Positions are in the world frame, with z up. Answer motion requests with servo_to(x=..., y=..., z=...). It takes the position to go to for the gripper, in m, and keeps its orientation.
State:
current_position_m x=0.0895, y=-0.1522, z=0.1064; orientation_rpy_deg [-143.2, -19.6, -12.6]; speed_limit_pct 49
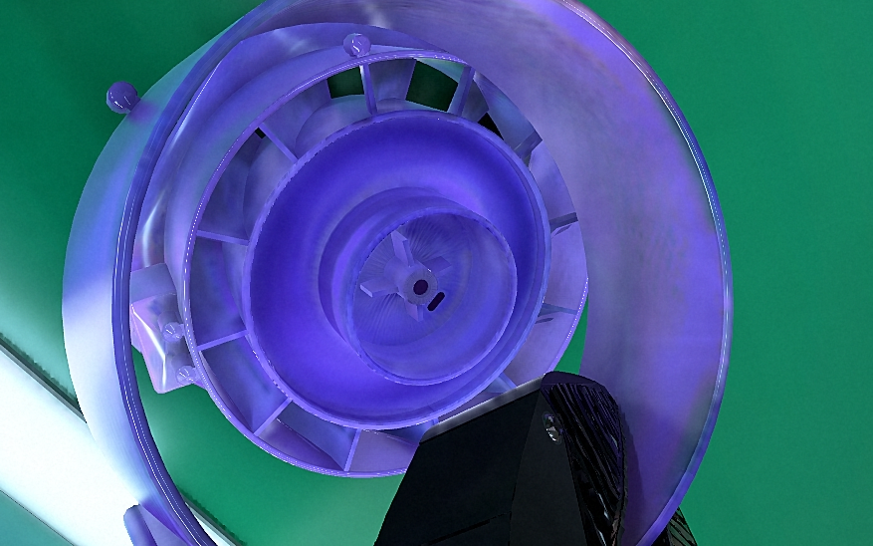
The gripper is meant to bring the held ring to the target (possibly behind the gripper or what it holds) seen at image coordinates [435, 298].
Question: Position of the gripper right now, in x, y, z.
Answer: x=0.0895, y=-0.1522, z=0.1064
